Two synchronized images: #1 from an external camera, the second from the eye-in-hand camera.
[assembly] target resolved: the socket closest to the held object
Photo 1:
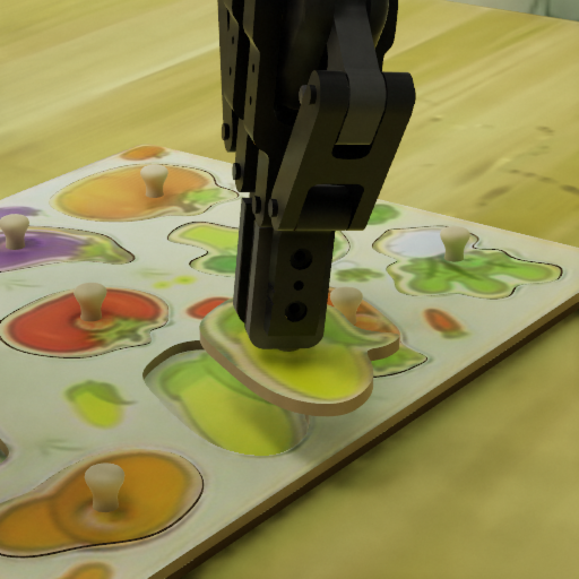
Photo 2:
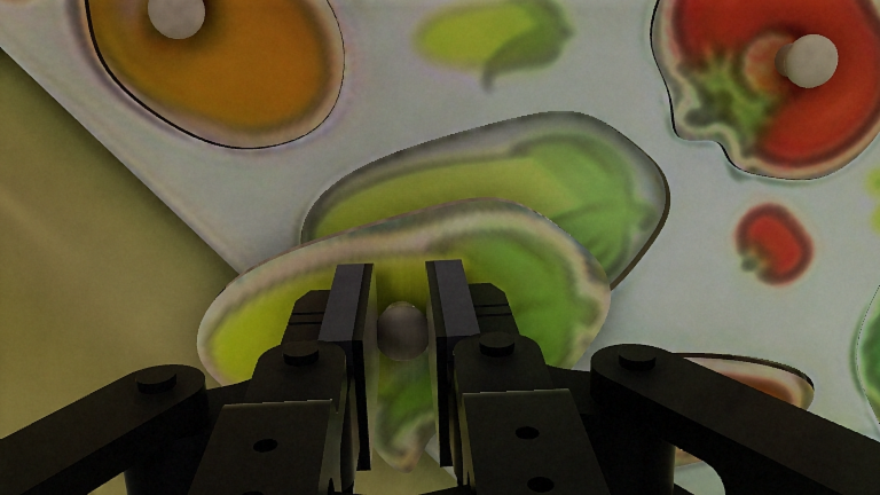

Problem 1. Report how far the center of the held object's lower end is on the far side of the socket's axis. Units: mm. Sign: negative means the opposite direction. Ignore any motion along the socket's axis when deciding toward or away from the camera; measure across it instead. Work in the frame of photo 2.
9.1

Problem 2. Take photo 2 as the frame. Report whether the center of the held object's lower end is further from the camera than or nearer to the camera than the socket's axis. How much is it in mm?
further, 9.1 mm

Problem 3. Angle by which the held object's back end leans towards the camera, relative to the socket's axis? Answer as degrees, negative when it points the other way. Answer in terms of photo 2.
0.9

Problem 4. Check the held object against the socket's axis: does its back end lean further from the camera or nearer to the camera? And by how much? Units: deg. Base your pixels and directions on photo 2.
nearer, 0.9 deg

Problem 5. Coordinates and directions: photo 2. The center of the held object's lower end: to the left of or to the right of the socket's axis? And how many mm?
left, 22.2 mm

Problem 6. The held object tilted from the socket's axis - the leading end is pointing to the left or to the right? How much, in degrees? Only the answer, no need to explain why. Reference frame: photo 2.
left, 0.8 deg
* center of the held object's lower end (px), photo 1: [295, 355]
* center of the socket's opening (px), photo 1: [234, 392]
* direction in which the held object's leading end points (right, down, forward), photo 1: [0.01, 0.92, 0.38]
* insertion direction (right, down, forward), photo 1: [-0.01, 0.92, 0.39]
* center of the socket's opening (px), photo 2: [492, 230]
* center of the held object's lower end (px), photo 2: [411, 323]
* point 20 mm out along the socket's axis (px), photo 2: [504, 252]
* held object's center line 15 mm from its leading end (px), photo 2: [414, 348]
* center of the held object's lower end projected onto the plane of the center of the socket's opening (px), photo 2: [408, 295]
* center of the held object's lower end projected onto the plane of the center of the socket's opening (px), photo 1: [294, 415]

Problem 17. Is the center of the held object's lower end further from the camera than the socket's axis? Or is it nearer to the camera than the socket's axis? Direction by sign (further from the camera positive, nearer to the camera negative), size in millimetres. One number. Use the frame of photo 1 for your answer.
-15.7

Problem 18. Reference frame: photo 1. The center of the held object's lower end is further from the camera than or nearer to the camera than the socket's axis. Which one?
nearer
